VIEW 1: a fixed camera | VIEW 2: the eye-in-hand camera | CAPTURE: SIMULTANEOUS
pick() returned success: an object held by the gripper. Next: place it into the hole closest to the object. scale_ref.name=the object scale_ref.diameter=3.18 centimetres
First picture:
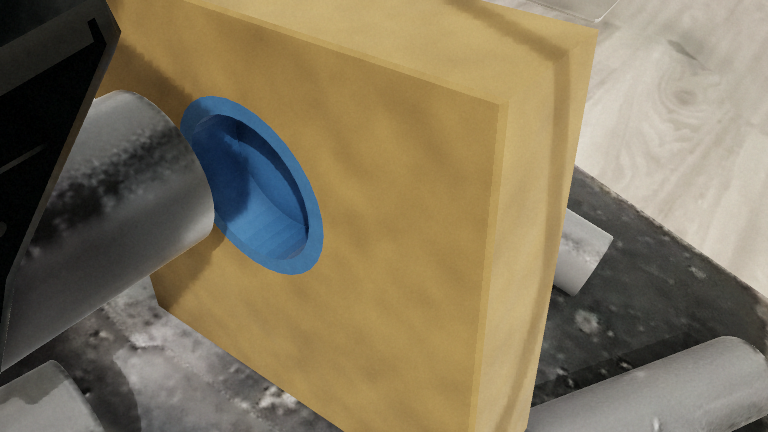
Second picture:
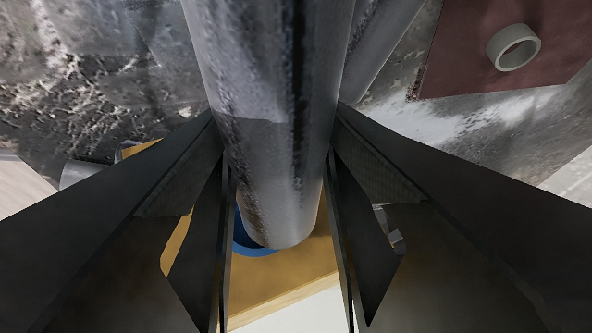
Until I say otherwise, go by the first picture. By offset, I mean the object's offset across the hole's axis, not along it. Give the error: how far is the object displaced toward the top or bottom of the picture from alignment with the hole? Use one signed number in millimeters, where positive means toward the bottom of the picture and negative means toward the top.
-12.7 mm
